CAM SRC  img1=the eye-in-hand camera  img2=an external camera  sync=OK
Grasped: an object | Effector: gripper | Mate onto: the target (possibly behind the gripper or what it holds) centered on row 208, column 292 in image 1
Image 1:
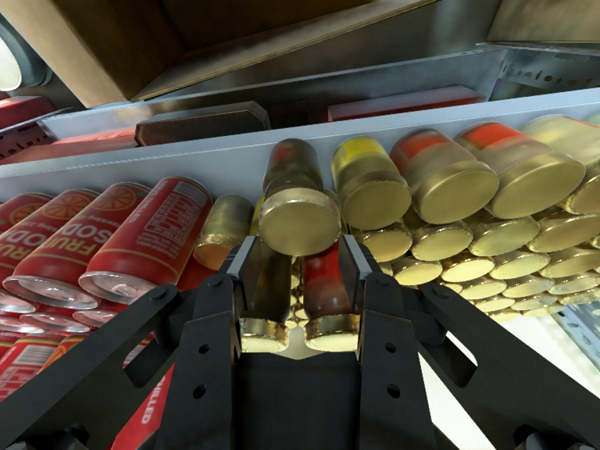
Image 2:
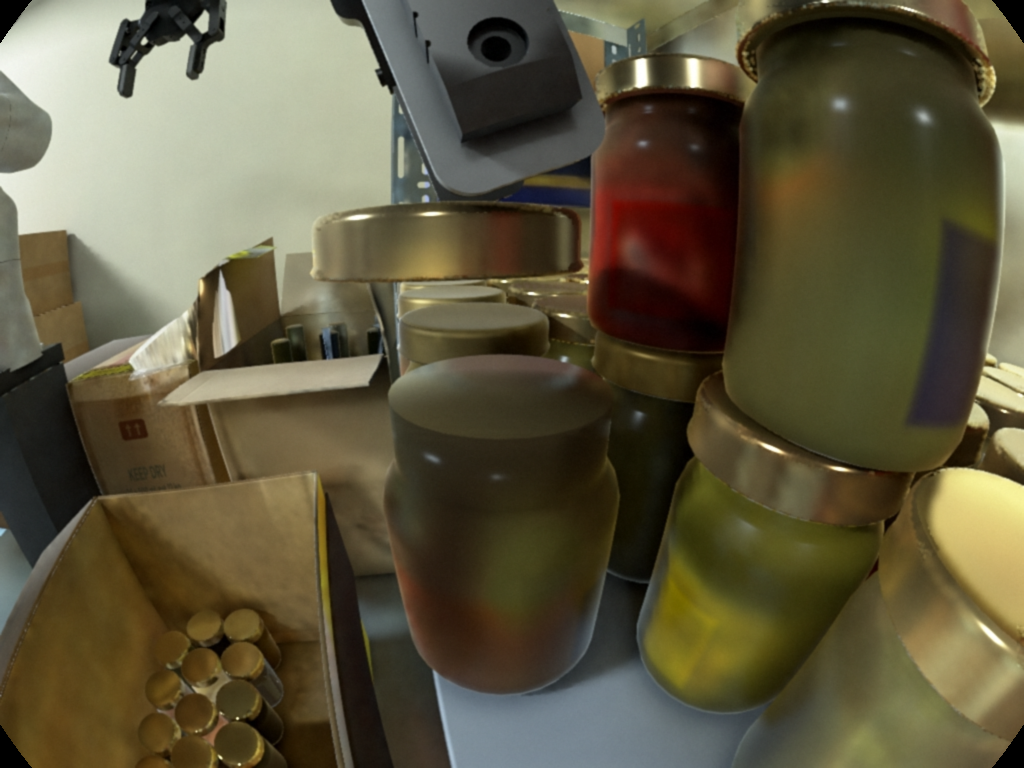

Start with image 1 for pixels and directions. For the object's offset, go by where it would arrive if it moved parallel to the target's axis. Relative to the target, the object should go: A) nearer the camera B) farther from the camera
B
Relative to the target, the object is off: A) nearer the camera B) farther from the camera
A
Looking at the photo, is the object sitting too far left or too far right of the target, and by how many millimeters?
Too far right, 5.2 mm
